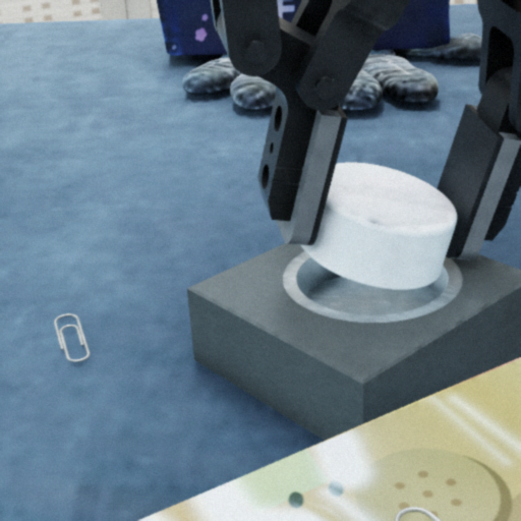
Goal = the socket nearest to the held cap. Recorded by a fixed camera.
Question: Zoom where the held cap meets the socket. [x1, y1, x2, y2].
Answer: [231, 110, 521, 400]
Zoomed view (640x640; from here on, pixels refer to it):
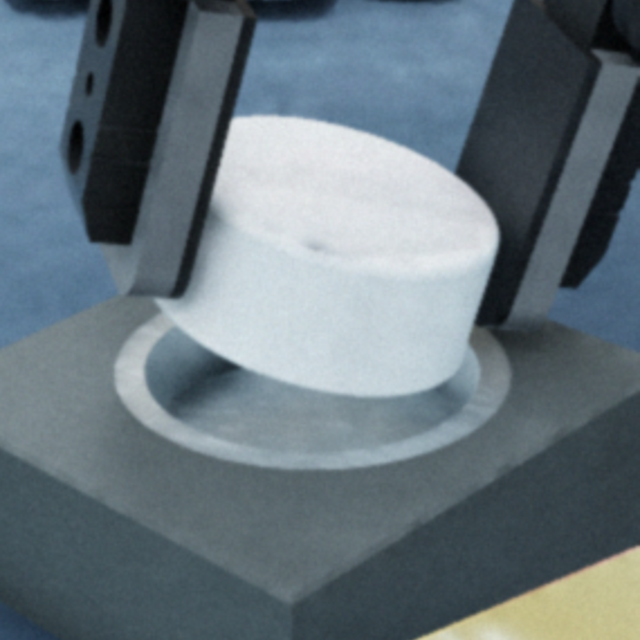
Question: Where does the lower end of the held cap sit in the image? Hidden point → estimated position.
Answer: [304, 308]
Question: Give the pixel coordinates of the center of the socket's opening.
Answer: [310, 366]
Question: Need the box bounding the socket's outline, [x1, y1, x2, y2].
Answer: [144, 292, 479, 452]
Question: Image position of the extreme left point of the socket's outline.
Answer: [144, 366]
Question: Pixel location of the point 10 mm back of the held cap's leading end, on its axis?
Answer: [326, 238]
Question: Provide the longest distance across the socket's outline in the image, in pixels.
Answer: 335 px
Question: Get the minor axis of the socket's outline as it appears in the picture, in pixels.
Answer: 160 px
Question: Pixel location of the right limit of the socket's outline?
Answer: [479, 367]
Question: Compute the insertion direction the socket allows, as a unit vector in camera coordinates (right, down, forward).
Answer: [0.05, 0.89, 0.46]
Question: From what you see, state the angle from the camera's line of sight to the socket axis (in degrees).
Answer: 61°
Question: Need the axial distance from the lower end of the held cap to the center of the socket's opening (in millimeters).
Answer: 7.3 mm
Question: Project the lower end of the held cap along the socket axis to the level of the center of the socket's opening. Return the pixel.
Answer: [304, 360]
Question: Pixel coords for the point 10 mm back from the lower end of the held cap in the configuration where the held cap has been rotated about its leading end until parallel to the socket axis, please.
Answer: [304, 235]
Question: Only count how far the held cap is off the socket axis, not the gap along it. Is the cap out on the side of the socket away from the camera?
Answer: Yes
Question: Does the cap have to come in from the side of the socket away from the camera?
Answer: Yes
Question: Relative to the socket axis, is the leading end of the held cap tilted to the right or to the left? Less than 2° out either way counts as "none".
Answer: left
